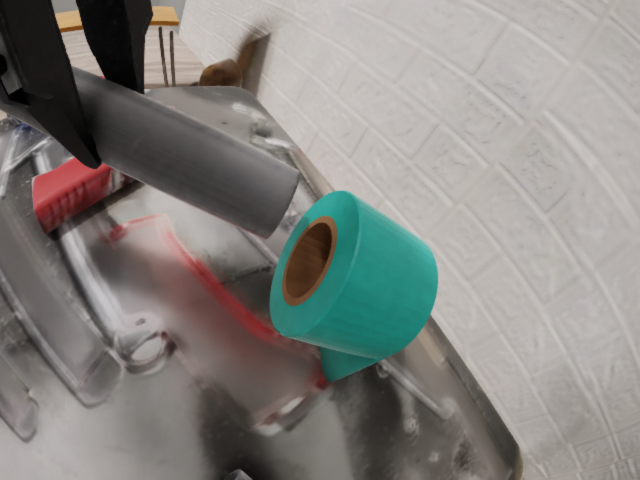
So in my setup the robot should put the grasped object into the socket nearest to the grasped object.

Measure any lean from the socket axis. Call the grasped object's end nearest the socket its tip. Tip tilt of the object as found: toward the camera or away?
As found, the tip is tilted 4° toward the camera.
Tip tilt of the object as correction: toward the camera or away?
As correction, the tip should be tilted 4° away from the camera.
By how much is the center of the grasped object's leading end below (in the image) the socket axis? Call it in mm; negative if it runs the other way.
-11.7
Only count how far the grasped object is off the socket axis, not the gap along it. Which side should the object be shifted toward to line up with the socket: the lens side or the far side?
the lens side
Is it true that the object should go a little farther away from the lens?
No
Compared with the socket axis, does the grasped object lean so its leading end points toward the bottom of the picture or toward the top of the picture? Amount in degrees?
up, 1°
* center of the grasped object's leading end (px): (280, 204)
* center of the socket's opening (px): (306, 259)
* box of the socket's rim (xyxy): [285, 222, 331, 298]
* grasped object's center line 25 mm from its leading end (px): (209, 169)
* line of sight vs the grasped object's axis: 79°
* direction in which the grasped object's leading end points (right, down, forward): [0.84, 0.40, 0.37]
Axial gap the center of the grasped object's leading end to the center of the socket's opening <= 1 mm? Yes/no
no
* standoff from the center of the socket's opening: 13.2 mm
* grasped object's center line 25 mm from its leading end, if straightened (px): (209, 167)
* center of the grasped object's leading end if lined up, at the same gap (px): (269, 242)
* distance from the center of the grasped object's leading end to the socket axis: 13.9 mm
